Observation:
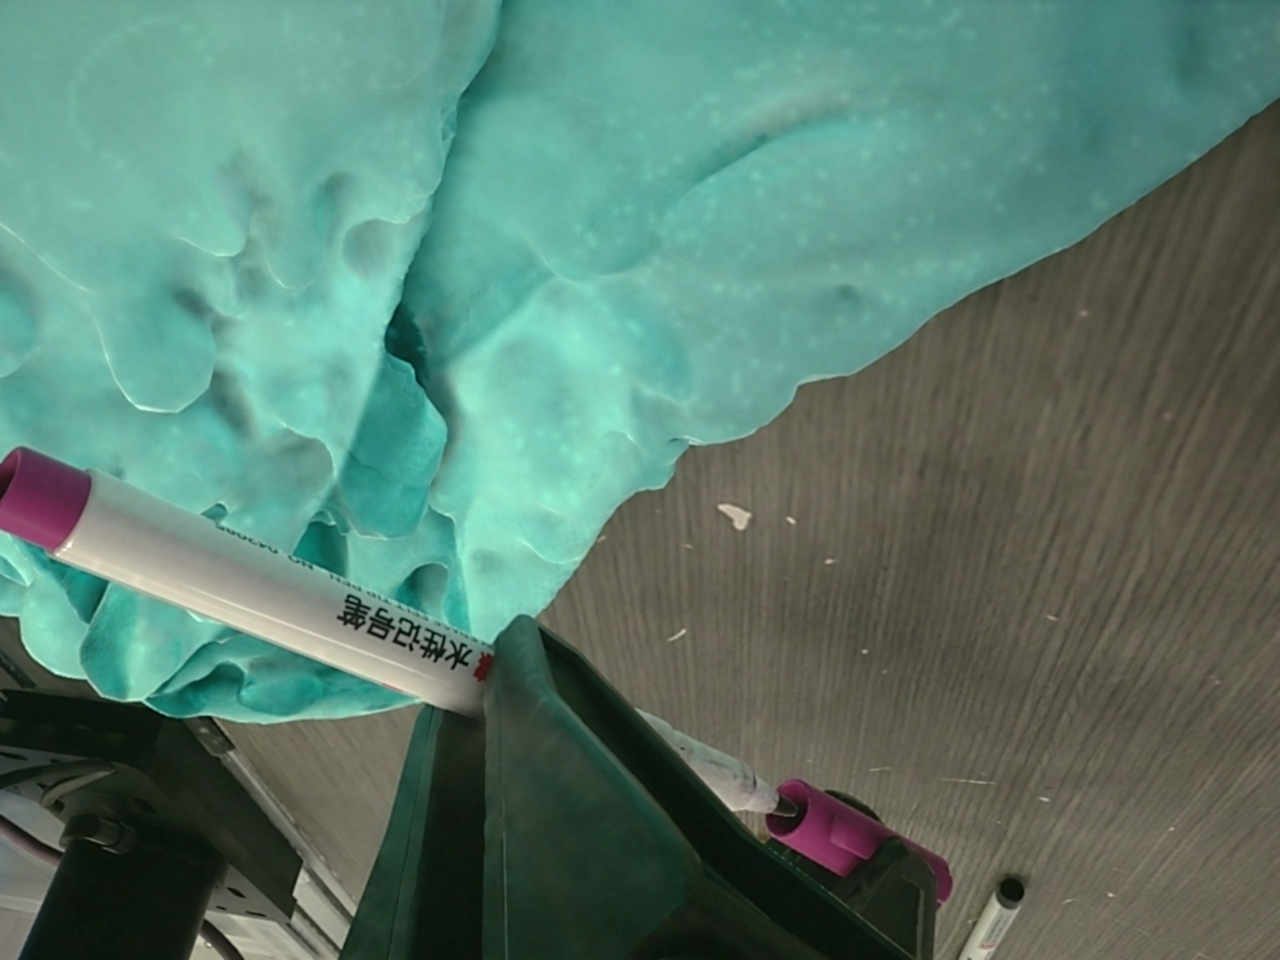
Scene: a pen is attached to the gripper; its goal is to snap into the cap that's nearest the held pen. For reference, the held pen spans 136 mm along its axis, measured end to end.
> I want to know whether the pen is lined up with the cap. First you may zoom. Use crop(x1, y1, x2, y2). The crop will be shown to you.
crop(670, 690, 880, 900)
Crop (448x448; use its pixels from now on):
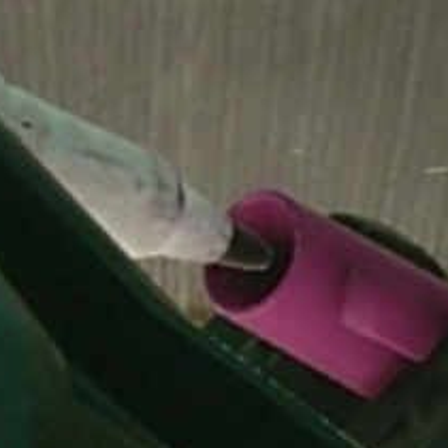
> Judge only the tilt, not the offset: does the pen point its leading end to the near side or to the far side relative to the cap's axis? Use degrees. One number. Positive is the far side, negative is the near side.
8
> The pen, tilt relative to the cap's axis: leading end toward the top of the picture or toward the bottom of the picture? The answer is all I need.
Up
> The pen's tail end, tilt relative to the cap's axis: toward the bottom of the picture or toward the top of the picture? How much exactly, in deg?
Down, 5°
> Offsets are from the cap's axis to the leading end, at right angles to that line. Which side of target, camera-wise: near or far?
Near.
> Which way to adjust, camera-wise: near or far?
Far.
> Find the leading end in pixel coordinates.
(266, 258)
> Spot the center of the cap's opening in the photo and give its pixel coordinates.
(250, 251)
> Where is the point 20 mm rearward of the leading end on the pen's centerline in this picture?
(107, 192)
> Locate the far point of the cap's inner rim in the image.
(217, 232)
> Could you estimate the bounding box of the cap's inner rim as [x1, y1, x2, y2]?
[208, 198, 294, 305]
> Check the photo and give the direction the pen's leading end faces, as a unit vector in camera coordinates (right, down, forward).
[0.67, 0.41, 0.62]
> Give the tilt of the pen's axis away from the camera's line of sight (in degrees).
39°
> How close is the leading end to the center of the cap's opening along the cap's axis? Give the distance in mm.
1 mm
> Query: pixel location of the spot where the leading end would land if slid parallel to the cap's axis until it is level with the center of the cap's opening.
(278, 265)
